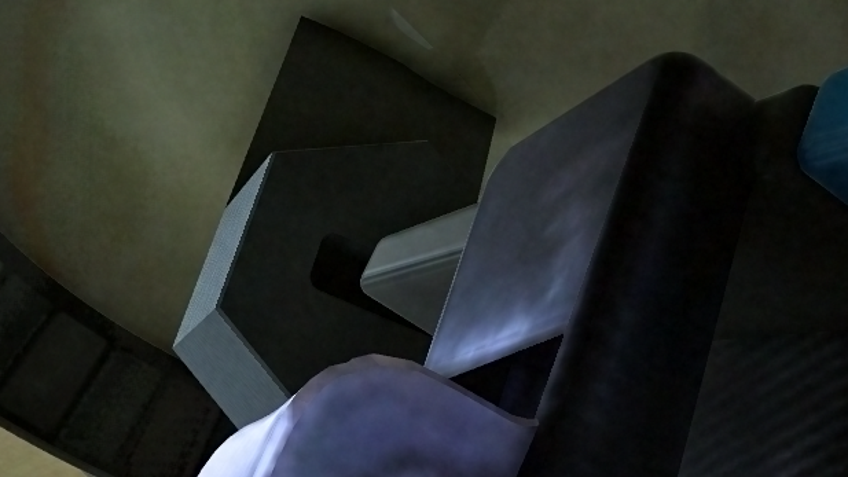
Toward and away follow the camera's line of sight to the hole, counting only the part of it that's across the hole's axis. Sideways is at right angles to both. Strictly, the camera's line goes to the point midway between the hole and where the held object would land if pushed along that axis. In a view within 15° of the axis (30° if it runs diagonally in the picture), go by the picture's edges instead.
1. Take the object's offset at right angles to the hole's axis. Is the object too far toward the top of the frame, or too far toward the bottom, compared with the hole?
Too far toward the bottom
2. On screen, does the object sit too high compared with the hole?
No
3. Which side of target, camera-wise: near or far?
Near.
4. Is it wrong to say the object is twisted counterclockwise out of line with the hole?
Yes
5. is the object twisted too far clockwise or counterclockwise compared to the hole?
clockwise
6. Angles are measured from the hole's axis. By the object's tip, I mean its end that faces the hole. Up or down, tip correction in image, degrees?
Down 8°
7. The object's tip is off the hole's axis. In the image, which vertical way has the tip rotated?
Up
